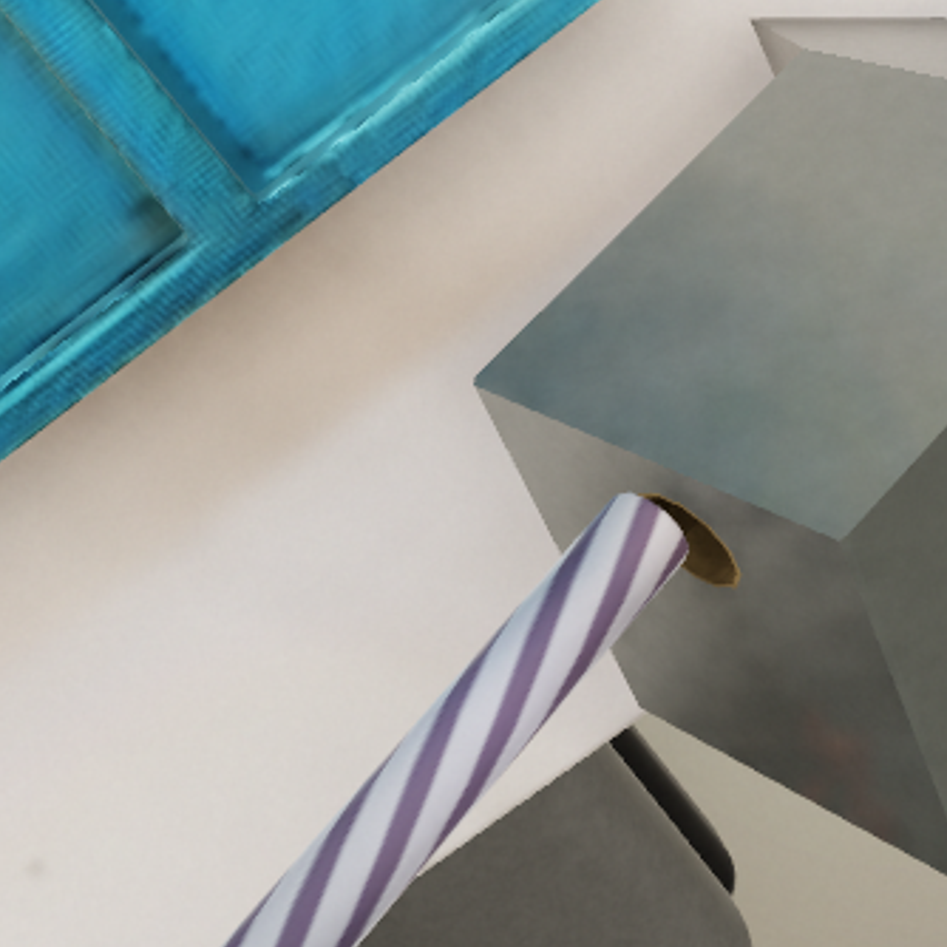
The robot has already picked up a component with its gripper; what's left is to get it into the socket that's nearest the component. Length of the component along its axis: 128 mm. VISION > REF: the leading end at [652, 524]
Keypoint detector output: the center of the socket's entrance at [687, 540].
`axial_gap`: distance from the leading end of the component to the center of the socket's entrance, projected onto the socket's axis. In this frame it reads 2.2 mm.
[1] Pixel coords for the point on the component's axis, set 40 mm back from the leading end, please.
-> [331, 896]

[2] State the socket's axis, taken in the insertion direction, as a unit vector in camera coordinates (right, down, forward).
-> [0.70, -0.67, 0.25]

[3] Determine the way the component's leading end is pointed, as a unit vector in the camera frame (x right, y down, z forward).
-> [0.66, -0.68, 0.31]

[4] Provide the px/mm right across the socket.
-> 12.5

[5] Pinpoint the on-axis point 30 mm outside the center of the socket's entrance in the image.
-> [441, 802]

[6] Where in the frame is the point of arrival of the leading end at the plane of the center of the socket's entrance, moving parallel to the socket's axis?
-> [670, 505]

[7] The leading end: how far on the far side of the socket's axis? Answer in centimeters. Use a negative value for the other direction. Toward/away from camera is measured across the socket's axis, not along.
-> -0.33

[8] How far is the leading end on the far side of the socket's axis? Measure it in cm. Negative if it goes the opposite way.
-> -0.33

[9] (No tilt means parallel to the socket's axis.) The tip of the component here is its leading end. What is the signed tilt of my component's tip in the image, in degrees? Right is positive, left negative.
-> -2°

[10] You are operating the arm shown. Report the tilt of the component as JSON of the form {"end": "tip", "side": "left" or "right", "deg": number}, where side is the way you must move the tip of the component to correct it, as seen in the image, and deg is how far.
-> {"end": "tip", "side": "right", "deg": 2}

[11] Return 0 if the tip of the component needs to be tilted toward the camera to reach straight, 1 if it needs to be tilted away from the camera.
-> 0

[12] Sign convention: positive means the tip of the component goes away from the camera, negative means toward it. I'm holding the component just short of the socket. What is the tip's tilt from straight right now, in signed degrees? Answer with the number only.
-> 3
